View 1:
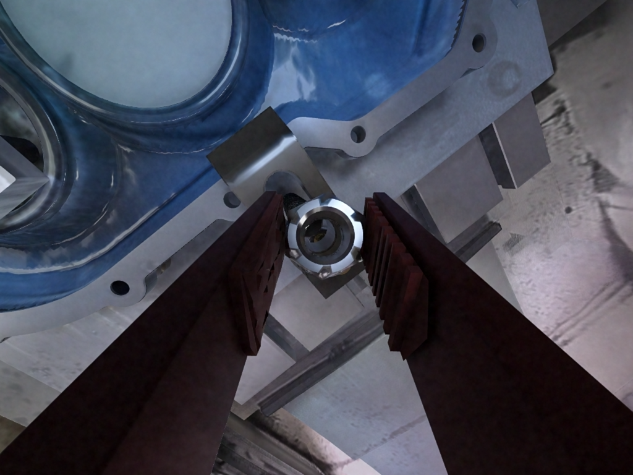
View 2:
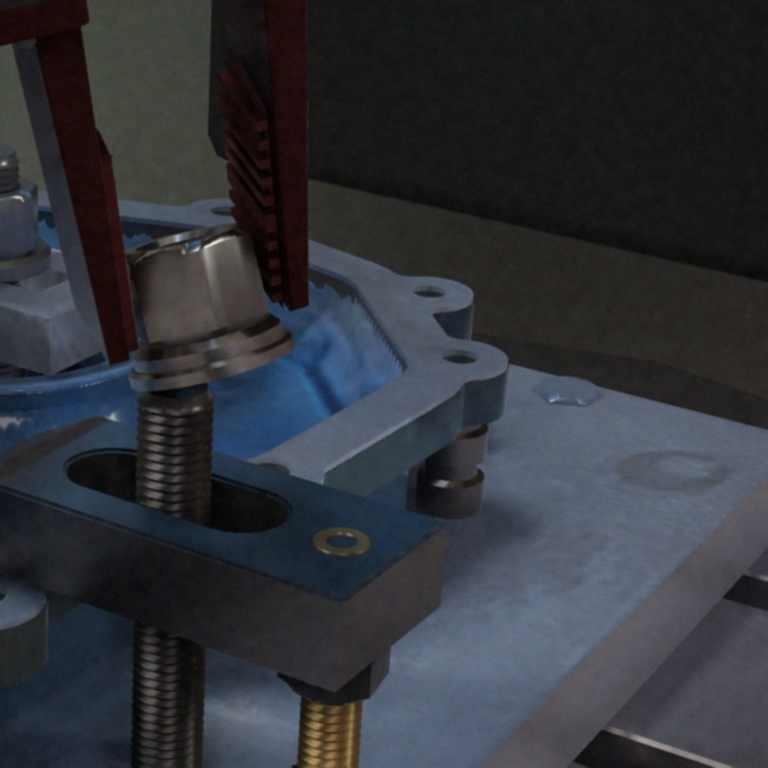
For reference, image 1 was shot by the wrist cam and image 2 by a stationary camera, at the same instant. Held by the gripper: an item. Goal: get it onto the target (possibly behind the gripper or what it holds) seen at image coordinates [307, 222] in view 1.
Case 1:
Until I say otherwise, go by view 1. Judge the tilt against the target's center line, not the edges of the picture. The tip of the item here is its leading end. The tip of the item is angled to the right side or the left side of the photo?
It is angled to the right side.
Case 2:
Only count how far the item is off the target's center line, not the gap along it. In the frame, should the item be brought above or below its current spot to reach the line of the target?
Above
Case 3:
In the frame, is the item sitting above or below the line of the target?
Below
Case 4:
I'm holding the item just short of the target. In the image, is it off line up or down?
down
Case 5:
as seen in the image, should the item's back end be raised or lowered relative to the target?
it should be lowered.
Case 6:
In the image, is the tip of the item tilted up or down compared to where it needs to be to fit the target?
down
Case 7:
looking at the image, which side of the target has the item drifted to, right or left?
right
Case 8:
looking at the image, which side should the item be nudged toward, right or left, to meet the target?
left
